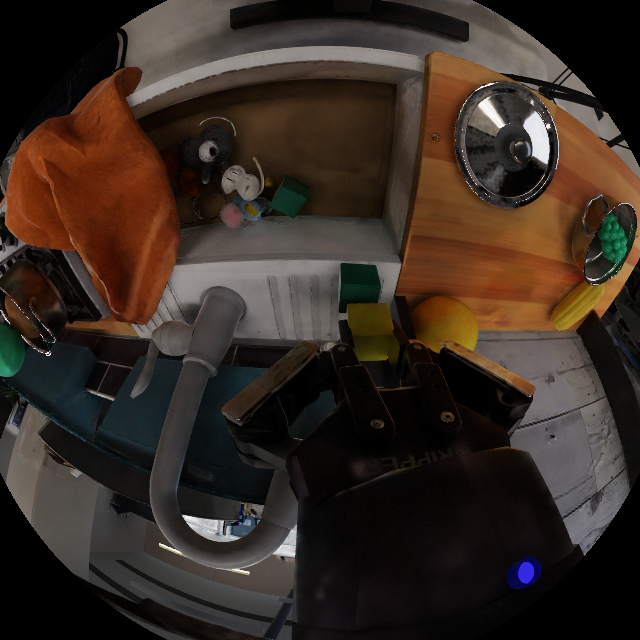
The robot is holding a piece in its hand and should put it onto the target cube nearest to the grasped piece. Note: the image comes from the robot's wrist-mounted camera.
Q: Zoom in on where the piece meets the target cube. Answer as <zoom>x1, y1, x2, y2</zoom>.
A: <zoom>320, 290, 420, 390</zoom>
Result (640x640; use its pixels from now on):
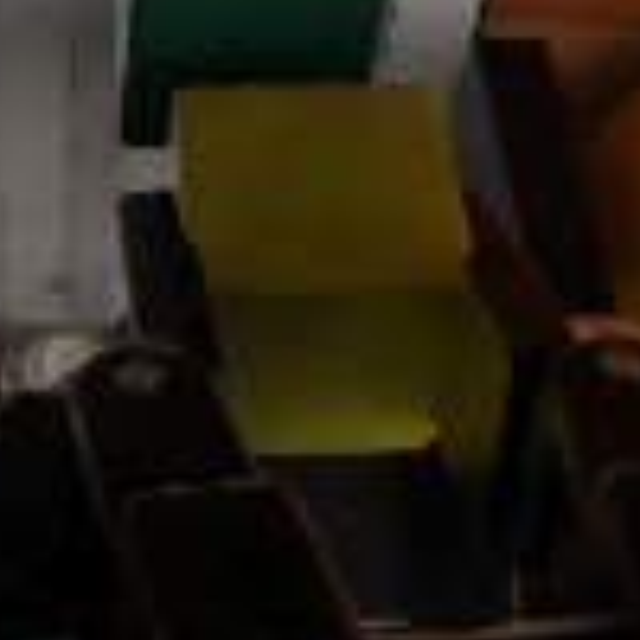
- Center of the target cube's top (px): (252, 72)
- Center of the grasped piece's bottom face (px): (292, 172)
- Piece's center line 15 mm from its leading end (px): (307, 274)
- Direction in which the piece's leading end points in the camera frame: [0.01, -0.74, 0.67]
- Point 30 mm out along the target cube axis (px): (272, 270)
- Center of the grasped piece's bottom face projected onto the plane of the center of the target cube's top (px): (284, 107)
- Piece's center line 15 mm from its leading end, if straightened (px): (303, 273)
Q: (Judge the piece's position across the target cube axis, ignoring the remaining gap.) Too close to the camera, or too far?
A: Too far.
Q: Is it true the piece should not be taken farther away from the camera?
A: Yes
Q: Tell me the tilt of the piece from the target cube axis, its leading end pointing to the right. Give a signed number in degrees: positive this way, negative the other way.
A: -2
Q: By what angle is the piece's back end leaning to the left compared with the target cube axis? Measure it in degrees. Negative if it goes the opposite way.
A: -2
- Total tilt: 2 degrees
